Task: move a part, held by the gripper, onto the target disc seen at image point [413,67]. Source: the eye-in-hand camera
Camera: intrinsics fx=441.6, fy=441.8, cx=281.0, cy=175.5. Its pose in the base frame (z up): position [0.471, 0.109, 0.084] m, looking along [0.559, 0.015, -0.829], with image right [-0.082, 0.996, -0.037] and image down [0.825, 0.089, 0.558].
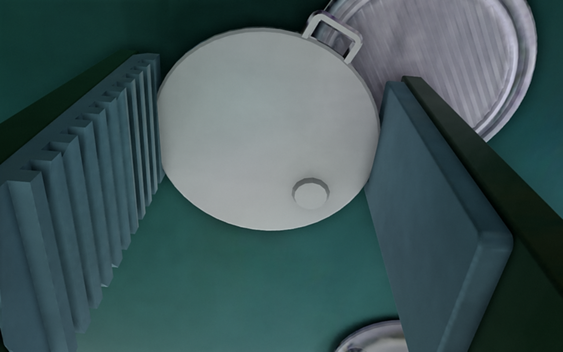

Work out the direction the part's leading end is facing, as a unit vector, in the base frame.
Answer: [0.00, 0.01, -1.00]
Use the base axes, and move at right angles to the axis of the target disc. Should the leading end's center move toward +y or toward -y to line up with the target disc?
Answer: +y
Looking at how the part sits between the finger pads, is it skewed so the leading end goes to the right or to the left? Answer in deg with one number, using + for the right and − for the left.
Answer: 1.4
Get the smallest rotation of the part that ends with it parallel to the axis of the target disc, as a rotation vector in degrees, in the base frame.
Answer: [-1, 0, 0]
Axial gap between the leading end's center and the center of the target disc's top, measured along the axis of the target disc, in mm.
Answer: 5.7 mm
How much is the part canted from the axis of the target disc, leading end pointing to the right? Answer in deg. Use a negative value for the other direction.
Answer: 0.7
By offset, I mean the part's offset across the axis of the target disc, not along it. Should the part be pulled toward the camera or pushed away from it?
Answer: pulled
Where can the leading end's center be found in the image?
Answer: (271, 130)
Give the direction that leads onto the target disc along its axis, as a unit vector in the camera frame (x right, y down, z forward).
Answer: [0.04, -0.56, 0.83]
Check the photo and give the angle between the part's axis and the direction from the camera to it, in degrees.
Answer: 28.1
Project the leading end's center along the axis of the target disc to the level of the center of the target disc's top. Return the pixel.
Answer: (273, 117)
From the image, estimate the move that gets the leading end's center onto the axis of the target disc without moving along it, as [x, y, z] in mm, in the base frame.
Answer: [-12.5, 24.7, 0.0]
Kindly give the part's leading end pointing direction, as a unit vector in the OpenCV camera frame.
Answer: [0.05, -0.55, 0.83]
